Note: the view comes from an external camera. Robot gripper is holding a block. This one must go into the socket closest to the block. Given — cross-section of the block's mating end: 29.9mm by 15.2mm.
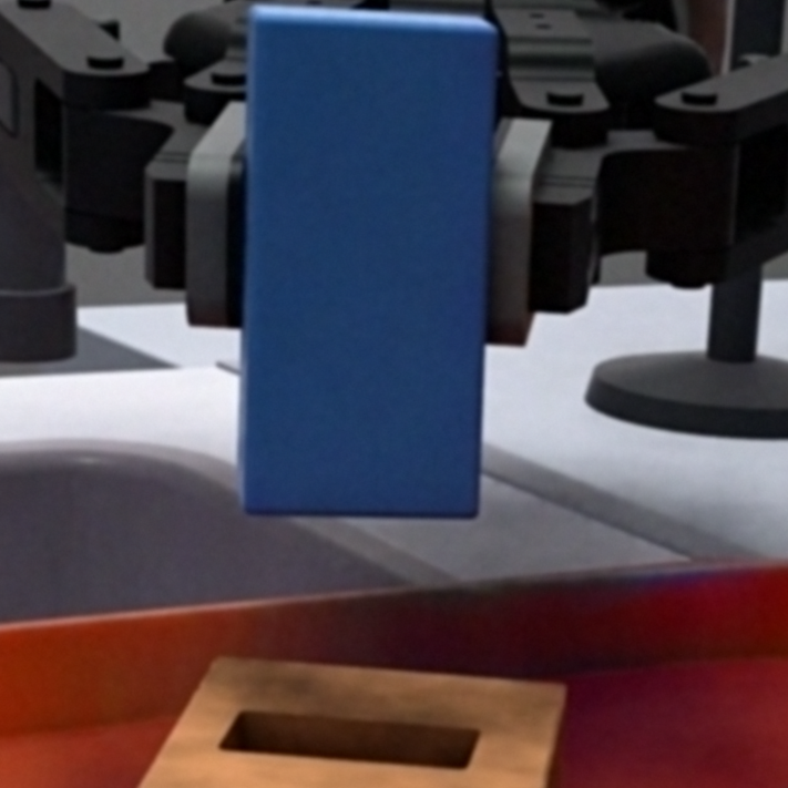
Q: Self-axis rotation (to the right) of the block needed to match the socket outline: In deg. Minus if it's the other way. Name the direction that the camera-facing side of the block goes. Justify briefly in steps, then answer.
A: Across its bottom, its midline runs from [238, 503] to [473, 507]
Matched to the socket, that would run from [239, 496] to [474, 514]
So it's rolled about 14° to the right
So: -14

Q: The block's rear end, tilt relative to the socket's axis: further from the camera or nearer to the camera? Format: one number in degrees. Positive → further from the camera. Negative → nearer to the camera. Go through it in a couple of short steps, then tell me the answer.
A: Bottom at [357, 505]
50 mm back along its center line: [375, 105]
If it were straight, that would be at [376, 105]
The difference has a component of 0.0 px nearer to the camera
At about 0.97 px/mm, that's 0.0 / 0.97 = 0.0 mm
Its rear end leans asin(0.0 / 50) = 0° that way
So: 0

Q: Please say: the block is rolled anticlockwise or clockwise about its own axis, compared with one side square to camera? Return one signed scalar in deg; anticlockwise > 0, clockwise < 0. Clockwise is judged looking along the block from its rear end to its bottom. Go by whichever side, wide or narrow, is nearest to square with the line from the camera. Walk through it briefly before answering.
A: Across its bottom, its midline runs from [238, 503] to [473, 507]
Square to the camera, that would run from [238, 499] to [474, 511]
So it's rolled about 7° anticlockwise
So: 7

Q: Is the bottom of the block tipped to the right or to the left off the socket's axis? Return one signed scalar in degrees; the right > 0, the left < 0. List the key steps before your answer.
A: Bottom at [357, 505]
50 mm back along its center line: [375, 105]
If it were straight, that would be at [376, 105]
The difference has a component of 1.0 px to the left
At about 8.25 px/mm, that's 1.0 / 8.25 = 0.1 mm
Its rear end leans asin(0.1 / 50) = 0° that way
So: 0

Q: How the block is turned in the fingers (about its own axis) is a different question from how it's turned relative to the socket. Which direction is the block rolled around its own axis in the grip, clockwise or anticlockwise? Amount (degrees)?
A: Anticlockwise, 13 degrees

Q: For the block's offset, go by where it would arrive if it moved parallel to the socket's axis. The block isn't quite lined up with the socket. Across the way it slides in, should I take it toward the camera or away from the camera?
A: toward

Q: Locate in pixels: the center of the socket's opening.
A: [351, 739]

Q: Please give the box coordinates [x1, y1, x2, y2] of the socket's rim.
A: [216, 709, 481, 770]

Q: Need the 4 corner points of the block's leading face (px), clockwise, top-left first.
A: [233, 488], [464, 493], [482, 522], [243, 517]

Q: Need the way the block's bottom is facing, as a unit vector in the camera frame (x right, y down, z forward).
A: [-0.07, 0.96, 0.28]

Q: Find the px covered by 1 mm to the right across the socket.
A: 7.9

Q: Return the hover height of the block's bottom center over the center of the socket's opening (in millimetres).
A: 29.2 mm
